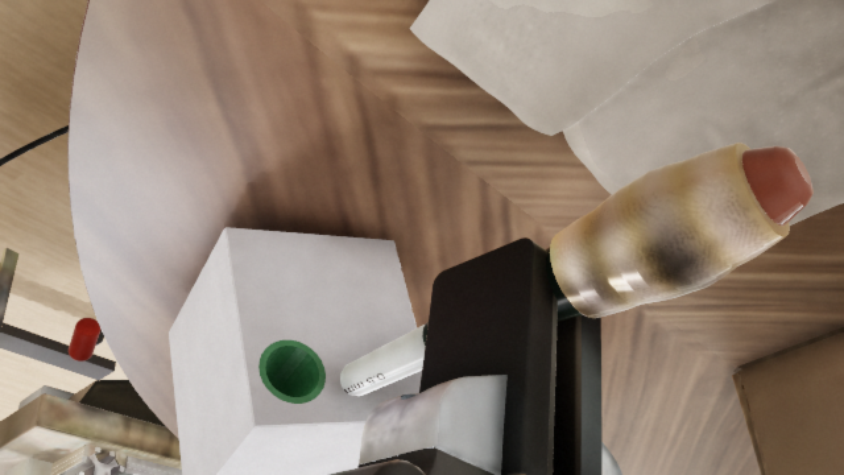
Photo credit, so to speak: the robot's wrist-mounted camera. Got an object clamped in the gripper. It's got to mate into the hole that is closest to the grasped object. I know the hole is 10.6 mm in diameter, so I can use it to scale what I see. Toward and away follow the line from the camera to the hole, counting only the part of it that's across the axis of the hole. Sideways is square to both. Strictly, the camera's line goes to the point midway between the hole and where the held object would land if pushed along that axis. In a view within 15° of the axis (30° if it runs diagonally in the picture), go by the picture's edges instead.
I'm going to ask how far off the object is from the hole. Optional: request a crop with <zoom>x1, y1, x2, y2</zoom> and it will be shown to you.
<zoom>200, 225, 450, 475</zoom>
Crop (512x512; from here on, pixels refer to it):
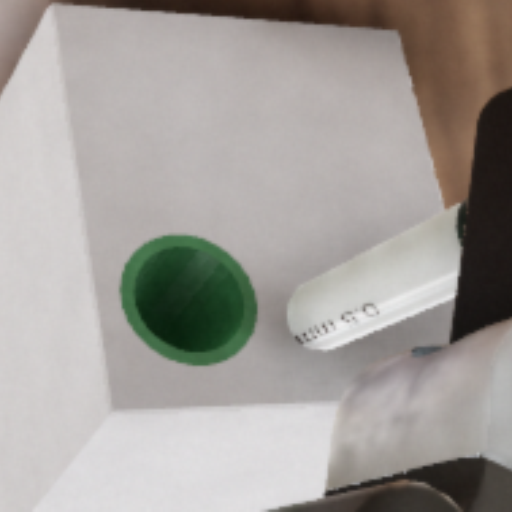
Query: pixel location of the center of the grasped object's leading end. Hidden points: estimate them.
(304, 322)
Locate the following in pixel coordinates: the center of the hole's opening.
(189, 298)
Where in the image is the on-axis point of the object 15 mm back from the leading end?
(417, 269)
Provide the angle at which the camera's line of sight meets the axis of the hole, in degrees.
34°
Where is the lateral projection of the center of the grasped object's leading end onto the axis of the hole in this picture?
(196, 290)
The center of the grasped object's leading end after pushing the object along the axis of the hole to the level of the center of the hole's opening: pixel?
(297, 330)
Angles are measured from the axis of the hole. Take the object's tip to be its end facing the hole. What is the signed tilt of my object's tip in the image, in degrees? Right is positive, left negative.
-17°
